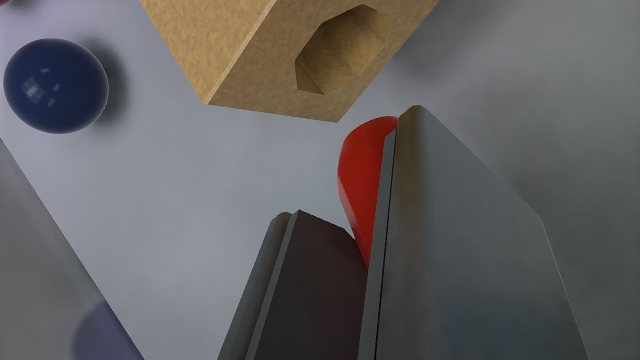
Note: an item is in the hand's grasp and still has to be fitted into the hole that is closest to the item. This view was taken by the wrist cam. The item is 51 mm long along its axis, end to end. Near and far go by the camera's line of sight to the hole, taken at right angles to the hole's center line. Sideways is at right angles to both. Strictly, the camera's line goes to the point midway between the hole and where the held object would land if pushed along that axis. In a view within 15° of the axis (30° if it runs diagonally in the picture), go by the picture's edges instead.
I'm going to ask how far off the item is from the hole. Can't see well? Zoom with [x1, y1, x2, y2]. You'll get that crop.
[230, 0, 460, 230]
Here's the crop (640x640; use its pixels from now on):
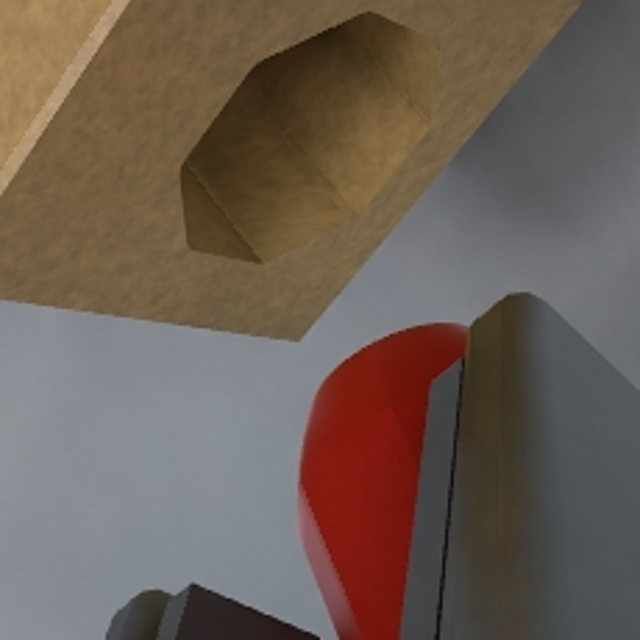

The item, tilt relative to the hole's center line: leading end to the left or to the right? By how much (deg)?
11.8° right

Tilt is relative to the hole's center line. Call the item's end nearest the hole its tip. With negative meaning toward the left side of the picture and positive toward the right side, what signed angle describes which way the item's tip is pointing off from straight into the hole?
+11.8°

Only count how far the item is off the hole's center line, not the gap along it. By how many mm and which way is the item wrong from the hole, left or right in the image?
4.7 mm left

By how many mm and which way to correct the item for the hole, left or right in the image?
4.7 mm right

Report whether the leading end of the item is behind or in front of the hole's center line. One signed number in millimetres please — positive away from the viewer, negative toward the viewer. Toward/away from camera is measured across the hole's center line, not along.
+2.4

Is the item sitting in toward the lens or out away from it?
out

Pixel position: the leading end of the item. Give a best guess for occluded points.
(398,378)

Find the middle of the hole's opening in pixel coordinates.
(311,147)

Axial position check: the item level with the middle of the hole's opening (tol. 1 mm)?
No

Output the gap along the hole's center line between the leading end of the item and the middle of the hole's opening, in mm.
14.8

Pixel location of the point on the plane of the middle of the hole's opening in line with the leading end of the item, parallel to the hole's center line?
(267,212)
